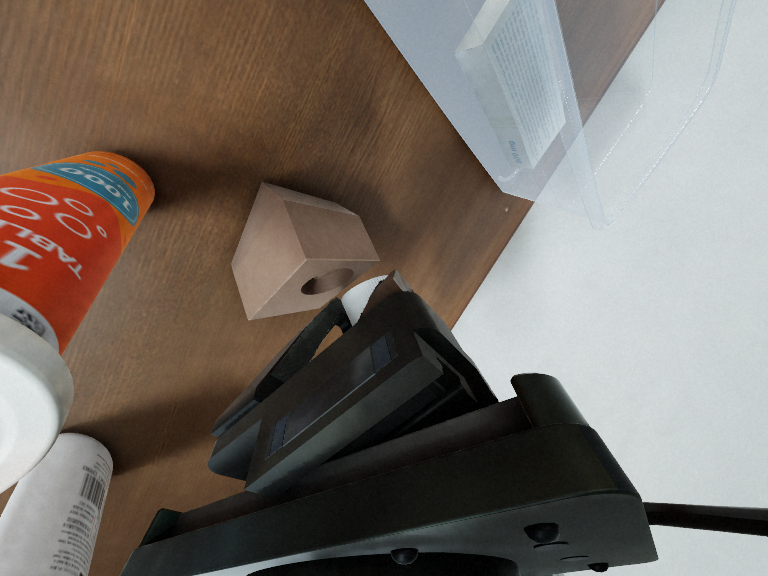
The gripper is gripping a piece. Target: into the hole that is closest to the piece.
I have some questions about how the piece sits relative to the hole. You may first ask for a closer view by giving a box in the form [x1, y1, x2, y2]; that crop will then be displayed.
[260, 150, 470, 360]
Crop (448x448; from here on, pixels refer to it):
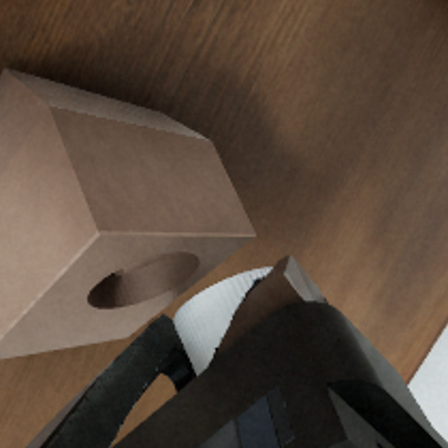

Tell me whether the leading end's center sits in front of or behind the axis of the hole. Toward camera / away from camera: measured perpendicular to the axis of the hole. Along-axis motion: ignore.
in front

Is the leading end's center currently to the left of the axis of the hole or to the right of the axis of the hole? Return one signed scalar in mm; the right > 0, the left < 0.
18.1

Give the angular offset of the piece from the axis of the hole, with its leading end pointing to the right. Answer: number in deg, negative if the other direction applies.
-1

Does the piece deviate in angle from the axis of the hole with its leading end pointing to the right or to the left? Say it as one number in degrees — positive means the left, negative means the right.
1
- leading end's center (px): (229, 298)
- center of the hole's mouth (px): (145, 282)
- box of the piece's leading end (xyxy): [173, 267, 284, 327]
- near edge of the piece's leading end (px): (226, 278)
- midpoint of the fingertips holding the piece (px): (238, 306)
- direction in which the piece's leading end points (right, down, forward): [-0.42, -0.87, 0.27]
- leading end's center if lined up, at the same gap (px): (166, 333)
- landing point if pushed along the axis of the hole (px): (206, 246)
